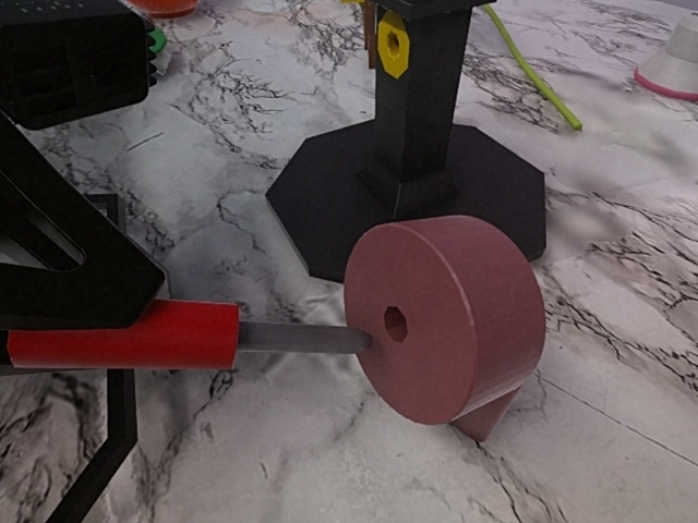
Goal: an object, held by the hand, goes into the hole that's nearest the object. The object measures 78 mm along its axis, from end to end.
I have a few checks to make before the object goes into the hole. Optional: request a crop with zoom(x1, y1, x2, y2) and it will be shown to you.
zoom(250, 270, 420, 440)
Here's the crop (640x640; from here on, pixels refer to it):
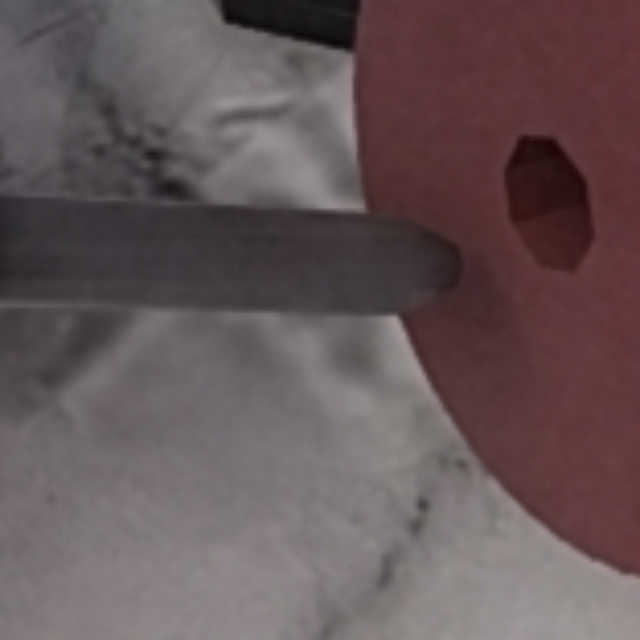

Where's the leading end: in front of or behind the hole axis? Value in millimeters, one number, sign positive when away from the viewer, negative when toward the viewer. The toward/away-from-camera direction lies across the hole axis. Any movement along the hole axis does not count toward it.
6.8

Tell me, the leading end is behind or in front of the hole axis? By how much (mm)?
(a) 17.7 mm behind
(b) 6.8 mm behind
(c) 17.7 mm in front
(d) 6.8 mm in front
b

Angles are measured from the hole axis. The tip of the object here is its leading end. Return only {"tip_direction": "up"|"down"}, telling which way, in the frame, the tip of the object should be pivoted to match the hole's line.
{"tip_direction": "up"}

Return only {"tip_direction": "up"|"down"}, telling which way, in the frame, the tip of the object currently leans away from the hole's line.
{"tip_direction": "down"}

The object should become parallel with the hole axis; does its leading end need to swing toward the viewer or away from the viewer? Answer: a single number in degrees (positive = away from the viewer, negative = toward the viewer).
6
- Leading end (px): (456, 266)
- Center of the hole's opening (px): (547, 203)
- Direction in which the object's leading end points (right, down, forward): [0.93, 0.11, 0.35]
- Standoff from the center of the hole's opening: 4.6 mm
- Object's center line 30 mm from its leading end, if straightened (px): (65, 386)
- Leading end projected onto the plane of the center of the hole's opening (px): (506, 250)
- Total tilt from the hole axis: 18°
